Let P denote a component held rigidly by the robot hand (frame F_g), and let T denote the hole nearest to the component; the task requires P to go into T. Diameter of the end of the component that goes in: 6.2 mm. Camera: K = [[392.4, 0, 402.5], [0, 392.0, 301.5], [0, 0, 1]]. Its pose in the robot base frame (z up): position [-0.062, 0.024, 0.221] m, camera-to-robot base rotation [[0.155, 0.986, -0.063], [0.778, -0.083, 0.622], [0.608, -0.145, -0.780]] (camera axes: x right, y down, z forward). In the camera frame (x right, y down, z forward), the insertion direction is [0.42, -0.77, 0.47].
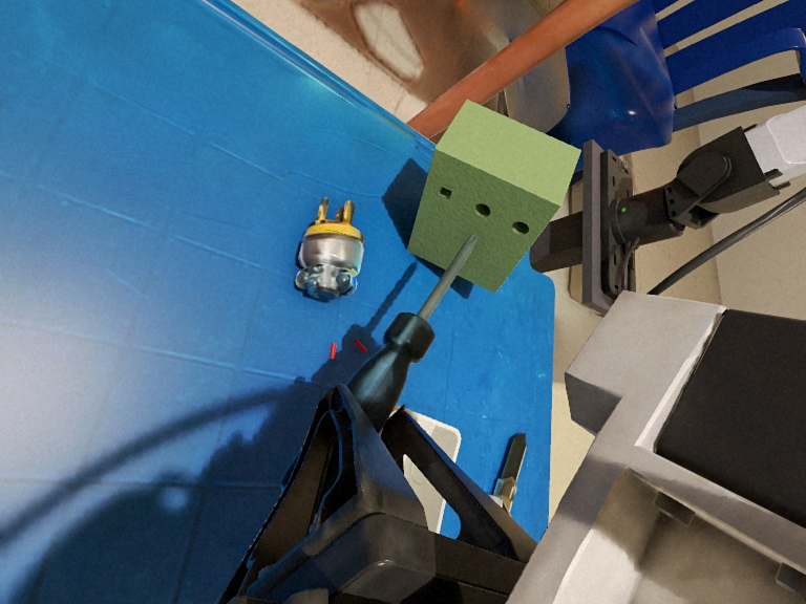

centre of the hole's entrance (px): (482, 210)
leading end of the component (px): (476, 234)
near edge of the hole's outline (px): (485, 204)
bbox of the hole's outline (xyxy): [474, 203, 490, 217]
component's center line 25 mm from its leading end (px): (456, 264)
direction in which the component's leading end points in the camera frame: [0.50, -0.72, 0.48]
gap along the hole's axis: 16.4 mm
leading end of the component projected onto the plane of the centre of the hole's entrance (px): (485, 215)

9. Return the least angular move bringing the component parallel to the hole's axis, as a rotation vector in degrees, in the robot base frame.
[-2, -2, 5]

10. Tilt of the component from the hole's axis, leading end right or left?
right

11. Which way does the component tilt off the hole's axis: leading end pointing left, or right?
right

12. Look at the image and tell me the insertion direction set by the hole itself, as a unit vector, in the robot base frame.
[-0.72, 0.69, 0.00]

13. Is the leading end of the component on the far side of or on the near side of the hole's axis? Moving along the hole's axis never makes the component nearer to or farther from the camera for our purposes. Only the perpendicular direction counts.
far side

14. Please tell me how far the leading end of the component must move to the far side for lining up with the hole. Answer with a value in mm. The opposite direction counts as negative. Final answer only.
-2.3

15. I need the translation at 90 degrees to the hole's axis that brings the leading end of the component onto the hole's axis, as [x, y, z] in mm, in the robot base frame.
[-2.6, -2.7, 0.3]
